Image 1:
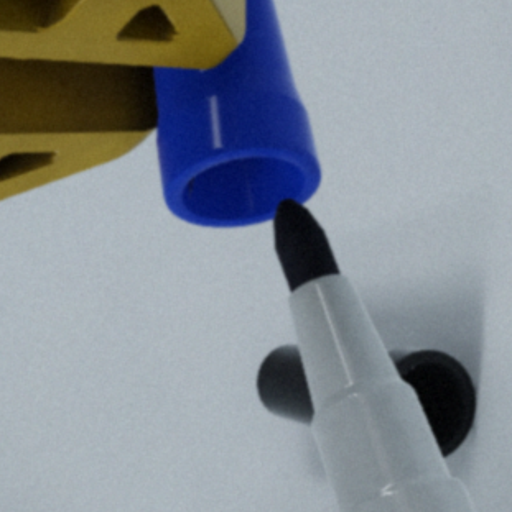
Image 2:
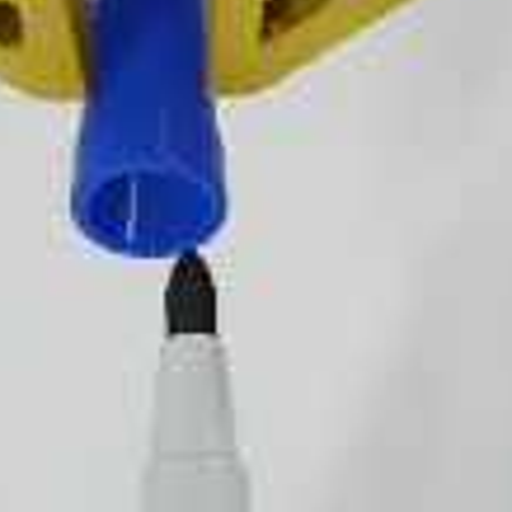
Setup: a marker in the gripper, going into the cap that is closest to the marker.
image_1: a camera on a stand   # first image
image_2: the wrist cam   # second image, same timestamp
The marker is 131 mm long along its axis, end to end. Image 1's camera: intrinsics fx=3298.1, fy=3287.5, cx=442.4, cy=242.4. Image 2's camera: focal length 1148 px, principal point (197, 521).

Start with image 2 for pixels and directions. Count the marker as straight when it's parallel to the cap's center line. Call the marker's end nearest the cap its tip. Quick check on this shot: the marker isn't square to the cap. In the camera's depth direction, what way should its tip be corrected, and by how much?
Away from the camera, 12°

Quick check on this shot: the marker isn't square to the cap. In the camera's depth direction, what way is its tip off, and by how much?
Toward the camera, 12°

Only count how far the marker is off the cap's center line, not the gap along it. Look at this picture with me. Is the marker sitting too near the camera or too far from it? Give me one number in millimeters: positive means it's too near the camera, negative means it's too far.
-1 mm

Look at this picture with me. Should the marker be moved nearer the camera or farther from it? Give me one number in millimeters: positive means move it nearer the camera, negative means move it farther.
+1 mm

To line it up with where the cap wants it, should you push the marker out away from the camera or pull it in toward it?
Pull in

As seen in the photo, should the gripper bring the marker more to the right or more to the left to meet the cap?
It should bring it more to the left.

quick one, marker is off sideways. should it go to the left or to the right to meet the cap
to the left
